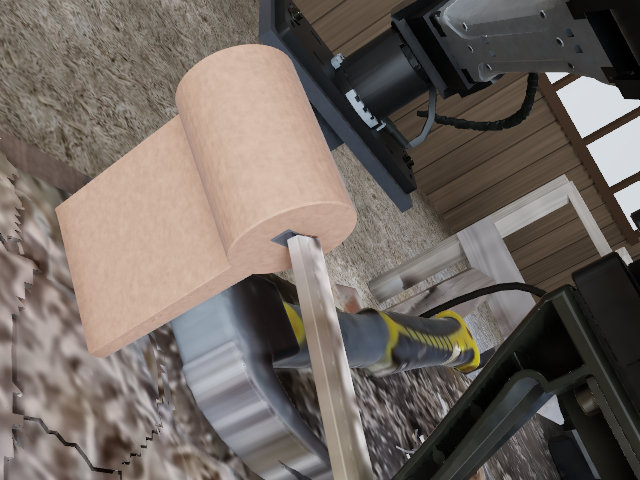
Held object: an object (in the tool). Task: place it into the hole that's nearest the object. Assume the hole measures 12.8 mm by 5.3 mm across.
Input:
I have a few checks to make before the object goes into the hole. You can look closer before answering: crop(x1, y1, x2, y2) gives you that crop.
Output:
crop(210, 200, 400, 390)
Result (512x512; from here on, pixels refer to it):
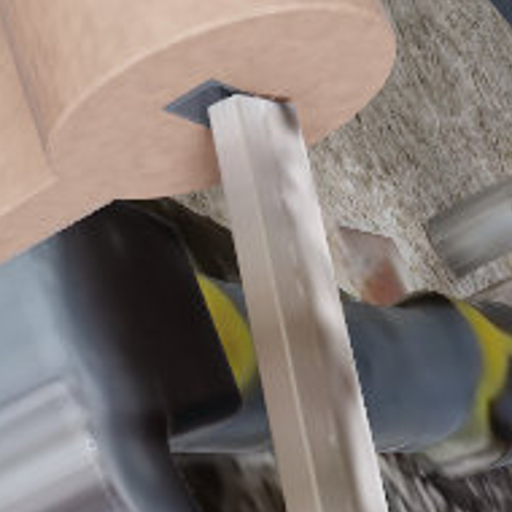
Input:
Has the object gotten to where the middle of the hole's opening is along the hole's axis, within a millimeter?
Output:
Yes
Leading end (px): (251, 102)
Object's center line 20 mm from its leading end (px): (291, 289)
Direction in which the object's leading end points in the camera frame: [-0.20, -0.92, 0.33]
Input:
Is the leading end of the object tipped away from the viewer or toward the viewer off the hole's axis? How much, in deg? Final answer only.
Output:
4.6° toward
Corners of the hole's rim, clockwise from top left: (172, 109), (214, 83), (277, 110), (236, 134)
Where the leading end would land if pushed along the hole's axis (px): (249, 97)
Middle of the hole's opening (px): (225, 110)
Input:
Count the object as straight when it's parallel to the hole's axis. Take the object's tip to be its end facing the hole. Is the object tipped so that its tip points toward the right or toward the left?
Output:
Its tip points toward the right.
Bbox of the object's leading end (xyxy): [204, 86, 297, 116]
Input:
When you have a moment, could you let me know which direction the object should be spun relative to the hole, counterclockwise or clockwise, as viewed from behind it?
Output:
Clockwise
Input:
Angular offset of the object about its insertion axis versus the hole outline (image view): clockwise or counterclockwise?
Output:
counterclockwise
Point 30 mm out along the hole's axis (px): (326, 375)
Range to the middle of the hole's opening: 20.0 cm
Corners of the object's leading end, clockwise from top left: (204, 100), (235, 86), (297, 103), (267, 116)
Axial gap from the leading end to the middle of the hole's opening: 0.5 mm
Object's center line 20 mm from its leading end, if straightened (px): (318, 275)
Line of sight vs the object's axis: 70.5°
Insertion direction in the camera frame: [-0.34, -0.85, 0.40]
